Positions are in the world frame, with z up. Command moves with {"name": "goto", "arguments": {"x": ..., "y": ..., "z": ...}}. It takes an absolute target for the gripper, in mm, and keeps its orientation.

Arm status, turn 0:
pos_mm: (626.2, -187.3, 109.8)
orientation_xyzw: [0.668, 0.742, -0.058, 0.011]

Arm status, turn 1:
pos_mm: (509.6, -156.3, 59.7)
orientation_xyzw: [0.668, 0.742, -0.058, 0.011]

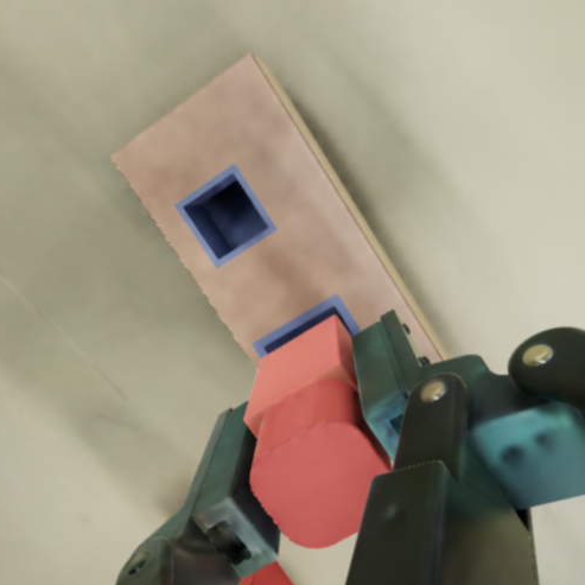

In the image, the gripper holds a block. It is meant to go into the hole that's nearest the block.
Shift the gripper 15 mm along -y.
{"name": "goto", "arguments": {"x": 509.6, "y": -171.3, "z": 59.7}}
